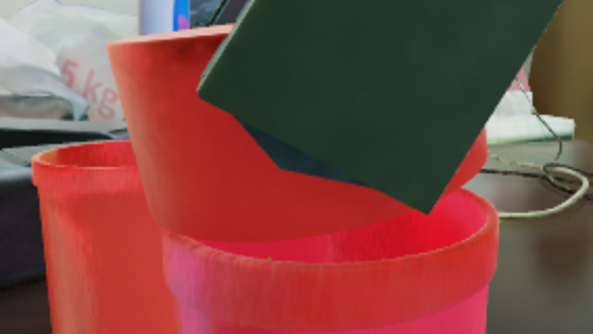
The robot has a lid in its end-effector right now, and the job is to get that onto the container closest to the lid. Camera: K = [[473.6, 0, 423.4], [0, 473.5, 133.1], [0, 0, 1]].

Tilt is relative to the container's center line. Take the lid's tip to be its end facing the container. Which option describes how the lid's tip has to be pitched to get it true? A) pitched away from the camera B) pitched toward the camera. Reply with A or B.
B

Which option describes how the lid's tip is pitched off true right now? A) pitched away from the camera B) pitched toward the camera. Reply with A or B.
A

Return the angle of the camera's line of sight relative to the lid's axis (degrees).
72

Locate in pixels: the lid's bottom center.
(328, 161)

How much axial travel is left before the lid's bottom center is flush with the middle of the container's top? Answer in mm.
5.4 mm

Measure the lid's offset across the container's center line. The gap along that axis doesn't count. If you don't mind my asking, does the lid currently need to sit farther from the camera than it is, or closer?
closer

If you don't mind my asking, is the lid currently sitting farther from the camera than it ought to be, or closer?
farther

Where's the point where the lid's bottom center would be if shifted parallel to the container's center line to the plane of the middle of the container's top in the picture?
(327, 193)

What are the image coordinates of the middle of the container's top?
(341, 202)

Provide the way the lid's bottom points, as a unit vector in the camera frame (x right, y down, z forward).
[0.10, 0.95, 0.28]

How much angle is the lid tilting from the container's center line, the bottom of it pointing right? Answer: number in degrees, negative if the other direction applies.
10

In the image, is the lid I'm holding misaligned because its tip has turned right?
Yes

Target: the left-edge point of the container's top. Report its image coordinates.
(170, 204)
